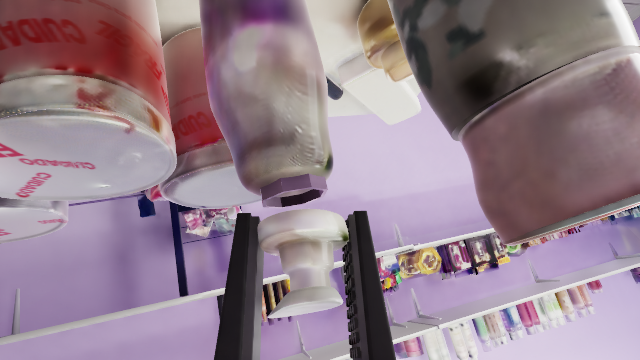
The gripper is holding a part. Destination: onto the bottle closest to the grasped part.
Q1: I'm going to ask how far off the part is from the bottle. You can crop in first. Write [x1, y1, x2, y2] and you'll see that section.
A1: [170, 80, 410, 320]
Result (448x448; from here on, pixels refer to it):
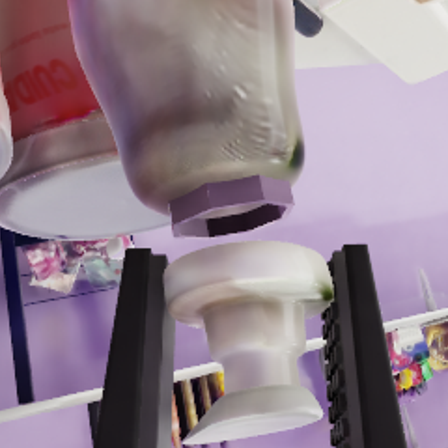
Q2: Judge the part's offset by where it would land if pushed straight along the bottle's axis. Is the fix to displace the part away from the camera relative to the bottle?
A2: Yes
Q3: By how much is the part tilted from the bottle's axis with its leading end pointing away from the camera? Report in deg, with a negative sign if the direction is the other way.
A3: 10
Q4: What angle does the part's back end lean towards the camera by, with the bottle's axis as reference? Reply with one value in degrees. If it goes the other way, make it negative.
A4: 10
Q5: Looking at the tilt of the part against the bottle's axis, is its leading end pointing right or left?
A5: right
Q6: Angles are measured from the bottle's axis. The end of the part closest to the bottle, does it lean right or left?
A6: It leans right.
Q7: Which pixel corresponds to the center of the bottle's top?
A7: (232, 222)
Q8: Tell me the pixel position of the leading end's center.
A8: (245, 270)
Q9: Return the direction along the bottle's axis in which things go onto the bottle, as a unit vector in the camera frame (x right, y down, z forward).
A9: [-0.22, -0.93, 0.28]
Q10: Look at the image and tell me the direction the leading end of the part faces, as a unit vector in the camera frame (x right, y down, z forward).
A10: [-0.09, -0.89, 0.45]
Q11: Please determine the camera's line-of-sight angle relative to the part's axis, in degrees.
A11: 70
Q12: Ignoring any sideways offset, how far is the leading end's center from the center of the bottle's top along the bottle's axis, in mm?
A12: 11.3 mm
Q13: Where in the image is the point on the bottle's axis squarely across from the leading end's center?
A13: (244, 275)
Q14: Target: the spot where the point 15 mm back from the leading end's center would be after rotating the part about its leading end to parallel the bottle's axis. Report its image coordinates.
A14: (262, 349)
